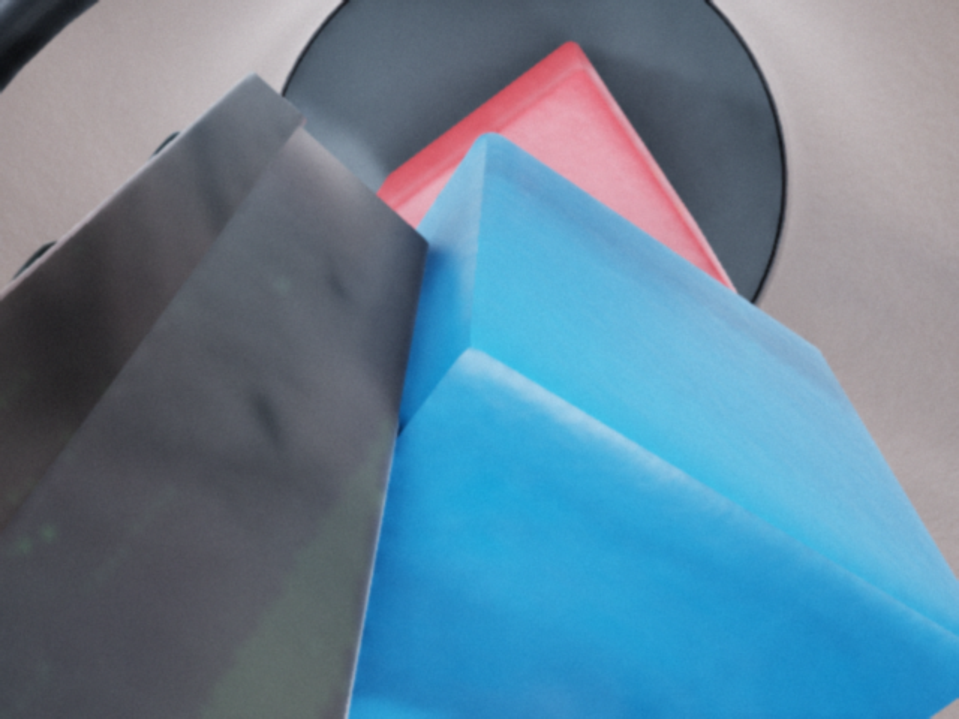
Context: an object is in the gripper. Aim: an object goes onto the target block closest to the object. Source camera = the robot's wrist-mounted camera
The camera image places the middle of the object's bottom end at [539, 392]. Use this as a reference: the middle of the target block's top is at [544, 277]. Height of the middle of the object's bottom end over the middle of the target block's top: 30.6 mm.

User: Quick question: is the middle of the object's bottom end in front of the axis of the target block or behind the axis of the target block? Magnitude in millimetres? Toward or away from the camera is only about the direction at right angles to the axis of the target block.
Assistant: 0 mm
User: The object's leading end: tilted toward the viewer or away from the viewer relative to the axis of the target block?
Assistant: Toward
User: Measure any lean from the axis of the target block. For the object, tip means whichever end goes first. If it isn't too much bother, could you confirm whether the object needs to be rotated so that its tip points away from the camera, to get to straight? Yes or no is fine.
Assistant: Yes
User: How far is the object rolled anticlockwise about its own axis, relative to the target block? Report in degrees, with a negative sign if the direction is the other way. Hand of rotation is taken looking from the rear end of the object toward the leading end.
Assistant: 20
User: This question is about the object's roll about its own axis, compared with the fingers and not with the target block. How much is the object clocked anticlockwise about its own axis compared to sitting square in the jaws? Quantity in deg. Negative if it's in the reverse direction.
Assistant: 11
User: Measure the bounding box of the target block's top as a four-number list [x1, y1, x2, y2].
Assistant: [338, 62, 748, 455]
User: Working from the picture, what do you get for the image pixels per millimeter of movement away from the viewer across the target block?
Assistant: 8.0
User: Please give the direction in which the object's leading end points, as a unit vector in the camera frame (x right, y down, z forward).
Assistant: [0.03, -0.49, 0.87]
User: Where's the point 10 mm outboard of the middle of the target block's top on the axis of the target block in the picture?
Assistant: [545, 306]
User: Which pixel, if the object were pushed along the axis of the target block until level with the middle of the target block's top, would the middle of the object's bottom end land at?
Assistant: [538, 280]
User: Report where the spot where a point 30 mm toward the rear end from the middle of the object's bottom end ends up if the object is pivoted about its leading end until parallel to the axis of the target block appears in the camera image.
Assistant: [542, 614]
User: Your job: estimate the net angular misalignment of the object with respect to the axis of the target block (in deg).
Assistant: 6°
